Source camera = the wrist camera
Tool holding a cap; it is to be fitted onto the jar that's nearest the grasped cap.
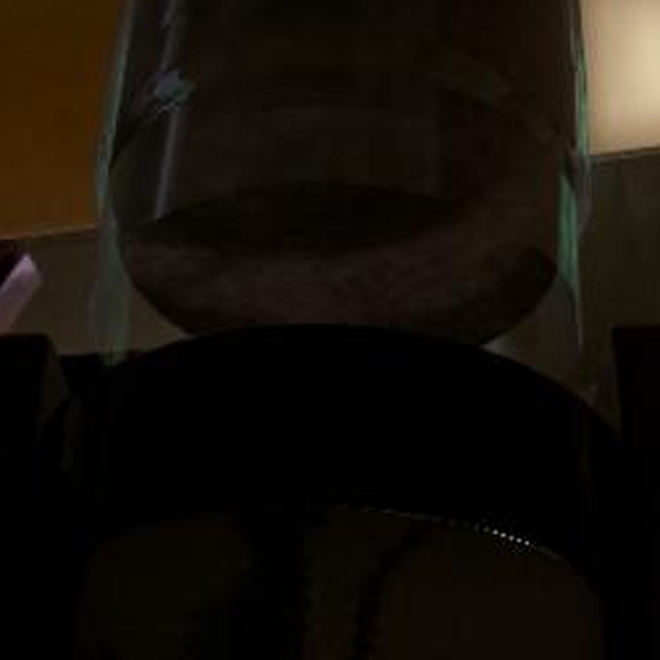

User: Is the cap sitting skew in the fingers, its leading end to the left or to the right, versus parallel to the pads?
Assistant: right

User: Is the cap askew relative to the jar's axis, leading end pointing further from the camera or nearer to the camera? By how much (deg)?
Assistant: 0°

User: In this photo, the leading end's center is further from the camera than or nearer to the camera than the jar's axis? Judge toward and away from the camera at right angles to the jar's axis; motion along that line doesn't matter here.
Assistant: further

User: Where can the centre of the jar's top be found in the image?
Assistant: (337, 255)

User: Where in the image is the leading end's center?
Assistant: (329, 486)

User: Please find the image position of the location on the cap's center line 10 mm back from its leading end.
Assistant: (325, 608)

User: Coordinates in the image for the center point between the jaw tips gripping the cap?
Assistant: (328, 386)

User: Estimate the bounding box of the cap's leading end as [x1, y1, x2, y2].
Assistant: [36, 320, 627, 609]

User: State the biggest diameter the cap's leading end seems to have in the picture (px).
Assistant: 591

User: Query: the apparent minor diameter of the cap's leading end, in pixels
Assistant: 287

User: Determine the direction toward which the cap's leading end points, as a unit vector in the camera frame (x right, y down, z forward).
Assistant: [0.05, -0.81, 0.59]

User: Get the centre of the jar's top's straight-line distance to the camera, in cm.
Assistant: 13.0 cm

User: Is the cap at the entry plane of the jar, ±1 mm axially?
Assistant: no

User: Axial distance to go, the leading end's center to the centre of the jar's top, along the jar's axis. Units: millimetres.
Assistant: 20.4 mm

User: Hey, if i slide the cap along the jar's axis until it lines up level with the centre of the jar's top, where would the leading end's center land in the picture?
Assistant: (339, 270)
